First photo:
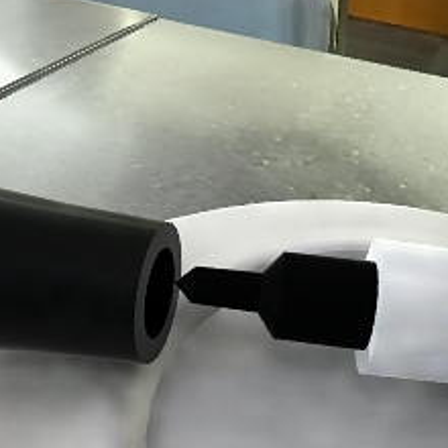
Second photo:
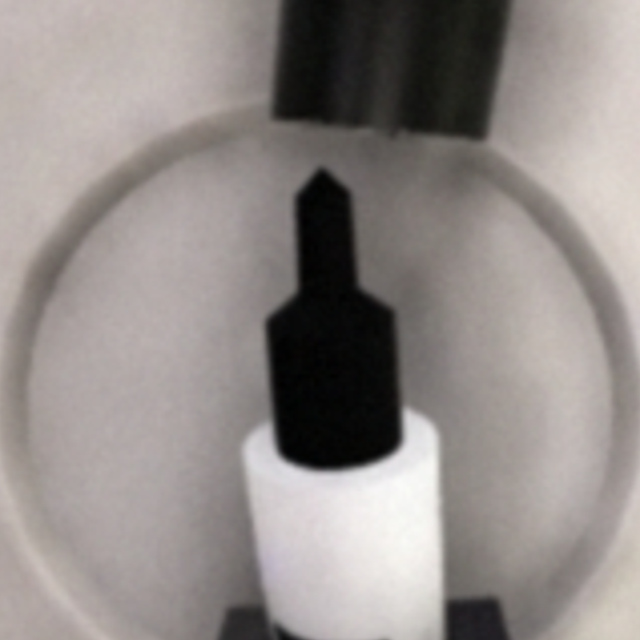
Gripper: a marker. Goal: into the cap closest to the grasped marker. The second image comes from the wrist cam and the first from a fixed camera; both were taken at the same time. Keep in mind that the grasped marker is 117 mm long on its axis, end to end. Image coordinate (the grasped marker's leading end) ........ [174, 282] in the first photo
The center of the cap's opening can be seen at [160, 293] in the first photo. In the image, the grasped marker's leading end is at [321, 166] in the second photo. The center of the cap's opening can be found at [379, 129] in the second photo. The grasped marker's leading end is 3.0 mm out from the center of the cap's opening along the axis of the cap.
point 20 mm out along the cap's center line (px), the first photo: [333, 318]
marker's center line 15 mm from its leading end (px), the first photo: [314, 299]
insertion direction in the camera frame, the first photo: [-0.99, -0.15, -0.02]
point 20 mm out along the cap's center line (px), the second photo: [352, 383]
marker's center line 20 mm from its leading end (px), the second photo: [338, 428]
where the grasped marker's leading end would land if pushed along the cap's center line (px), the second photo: [326, 123]
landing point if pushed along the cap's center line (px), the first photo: [146, 278]
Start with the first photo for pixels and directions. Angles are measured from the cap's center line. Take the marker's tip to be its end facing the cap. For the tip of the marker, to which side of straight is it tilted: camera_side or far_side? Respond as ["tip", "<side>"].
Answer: ["tip", "camera_side"]
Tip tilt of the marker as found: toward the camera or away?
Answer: As found, the tip is tilted 9.5° toward the camera.
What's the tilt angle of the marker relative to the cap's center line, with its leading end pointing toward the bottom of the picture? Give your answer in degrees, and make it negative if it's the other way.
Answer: 1.7
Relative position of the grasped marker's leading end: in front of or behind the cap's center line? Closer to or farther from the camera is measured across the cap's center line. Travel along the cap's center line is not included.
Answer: in front
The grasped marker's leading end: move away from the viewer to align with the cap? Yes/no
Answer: yes
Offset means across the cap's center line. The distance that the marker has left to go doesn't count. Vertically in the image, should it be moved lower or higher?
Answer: Lower
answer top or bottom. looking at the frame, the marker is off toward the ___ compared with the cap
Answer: top
